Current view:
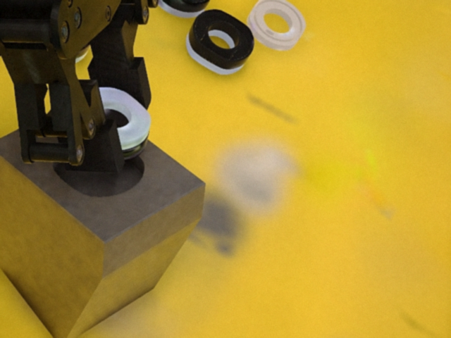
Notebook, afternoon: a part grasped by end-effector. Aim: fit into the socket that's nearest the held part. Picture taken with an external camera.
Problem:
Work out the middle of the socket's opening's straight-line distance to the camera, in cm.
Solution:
46.2 cm
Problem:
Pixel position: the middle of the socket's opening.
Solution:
(98, 165)
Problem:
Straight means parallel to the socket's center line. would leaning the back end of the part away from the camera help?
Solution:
yes
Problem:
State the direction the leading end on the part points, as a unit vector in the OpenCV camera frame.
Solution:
[-0.21, 0.71, 0.68]
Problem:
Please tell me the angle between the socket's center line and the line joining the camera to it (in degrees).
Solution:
48°
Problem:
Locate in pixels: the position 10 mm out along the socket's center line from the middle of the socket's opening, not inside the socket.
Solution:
(99, 142)
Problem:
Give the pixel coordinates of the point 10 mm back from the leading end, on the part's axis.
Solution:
(111, 113)
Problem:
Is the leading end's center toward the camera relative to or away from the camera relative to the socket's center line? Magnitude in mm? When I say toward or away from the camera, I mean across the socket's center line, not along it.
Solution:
away, 11.4 mm
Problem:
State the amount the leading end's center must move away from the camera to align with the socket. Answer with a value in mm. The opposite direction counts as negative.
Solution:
-11.4
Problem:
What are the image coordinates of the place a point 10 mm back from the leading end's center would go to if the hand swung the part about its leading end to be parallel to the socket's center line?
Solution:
(107, 112)
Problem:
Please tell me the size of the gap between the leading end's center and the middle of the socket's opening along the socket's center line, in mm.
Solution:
3.5 mm
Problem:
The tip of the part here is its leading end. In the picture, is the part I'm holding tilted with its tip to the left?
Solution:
Yes
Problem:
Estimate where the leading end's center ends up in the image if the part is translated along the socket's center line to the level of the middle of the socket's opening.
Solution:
(106, 143)
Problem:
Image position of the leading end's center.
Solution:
(106, 135)
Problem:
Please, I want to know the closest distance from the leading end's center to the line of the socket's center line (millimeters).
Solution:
11.6 mm
